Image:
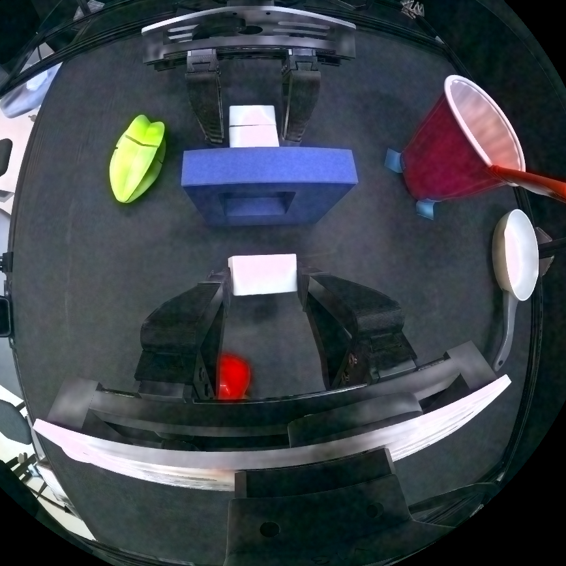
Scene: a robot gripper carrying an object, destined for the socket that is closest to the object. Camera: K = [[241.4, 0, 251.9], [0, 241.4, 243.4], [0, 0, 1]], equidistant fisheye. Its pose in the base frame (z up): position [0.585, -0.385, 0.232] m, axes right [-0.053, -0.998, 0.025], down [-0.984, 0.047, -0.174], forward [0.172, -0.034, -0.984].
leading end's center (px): (259, 256)
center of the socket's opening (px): (256, 205)
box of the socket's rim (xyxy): [217, 191, 297, 216]
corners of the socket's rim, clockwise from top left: (217, 193), (297, 191), (285, 214), (224, 216)
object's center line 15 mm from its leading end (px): (260, 280)
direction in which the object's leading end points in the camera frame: [-0.04, -1.00, 0.09]
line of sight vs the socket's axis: 71 degrees
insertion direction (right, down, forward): [-0.04, -0.98, 0.17]
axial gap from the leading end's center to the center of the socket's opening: 30.5 mm
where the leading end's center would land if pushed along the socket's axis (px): (257, 209)
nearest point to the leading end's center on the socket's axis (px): (258, 254)
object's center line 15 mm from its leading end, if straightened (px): (260, 280)
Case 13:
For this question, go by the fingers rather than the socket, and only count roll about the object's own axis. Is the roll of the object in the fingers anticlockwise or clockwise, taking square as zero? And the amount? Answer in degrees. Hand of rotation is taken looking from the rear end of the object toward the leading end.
clockwise, 9 degrees
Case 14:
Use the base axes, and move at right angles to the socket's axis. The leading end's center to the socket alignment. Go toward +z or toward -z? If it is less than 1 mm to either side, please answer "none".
+z
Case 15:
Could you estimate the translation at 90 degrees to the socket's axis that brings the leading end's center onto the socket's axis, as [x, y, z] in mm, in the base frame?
[0.0, 1.0, 8.5]
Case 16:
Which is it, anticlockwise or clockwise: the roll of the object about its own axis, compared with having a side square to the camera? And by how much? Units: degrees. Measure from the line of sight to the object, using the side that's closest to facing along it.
clockwise, 11 degrees
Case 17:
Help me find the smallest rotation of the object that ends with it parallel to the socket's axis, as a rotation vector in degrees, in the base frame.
[0, 5, 0]
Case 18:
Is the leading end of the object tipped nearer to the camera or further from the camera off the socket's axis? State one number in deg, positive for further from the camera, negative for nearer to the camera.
-5
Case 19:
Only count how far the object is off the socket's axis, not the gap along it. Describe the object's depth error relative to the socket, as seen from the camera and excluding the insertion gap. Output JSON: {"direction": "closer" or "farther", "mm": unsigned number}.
{"direction": "farther", "mm": 8.6}
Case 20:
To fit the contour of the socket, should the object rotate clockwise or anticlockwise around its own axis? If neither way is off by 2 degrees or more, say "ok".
anticlockwise
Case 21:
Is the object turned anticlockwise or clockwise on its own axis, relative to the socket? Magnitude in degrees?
clockwise, 8 degrees
